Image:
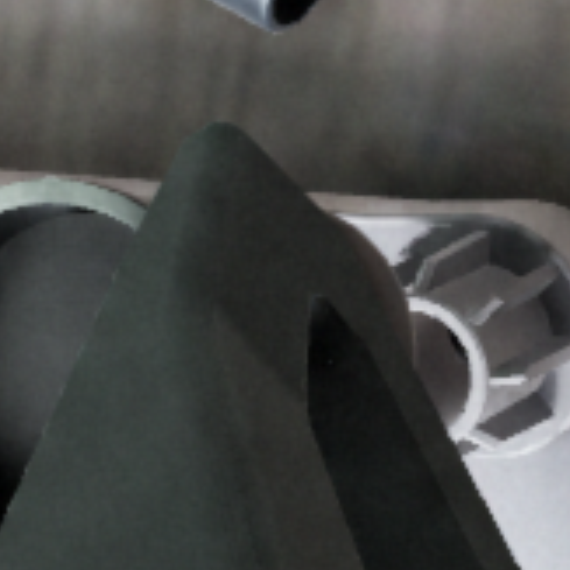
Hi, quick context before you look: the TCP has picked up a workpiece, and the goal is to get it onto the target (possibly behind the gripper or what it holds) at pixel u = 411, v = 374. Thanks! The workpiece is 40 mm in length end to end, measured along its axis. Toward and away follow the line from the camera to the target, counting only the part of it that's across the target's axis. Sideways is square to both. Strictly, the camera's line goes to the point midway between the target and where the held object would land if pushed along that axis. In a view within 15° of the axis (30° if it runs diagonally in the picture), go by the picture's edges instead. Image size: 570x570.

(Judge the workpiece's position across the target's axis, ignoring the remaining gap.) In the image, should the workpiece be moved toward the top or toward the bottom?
Bottom

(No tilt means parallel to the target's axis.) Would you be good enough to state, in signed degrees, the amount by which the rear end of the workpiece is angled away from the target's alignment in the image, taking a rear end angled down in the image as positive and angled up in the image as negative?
-5°

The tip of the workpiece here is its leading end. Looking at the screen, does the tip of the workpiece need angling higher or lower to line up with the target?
Higher

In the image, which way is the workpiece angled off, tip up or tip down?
Tip down
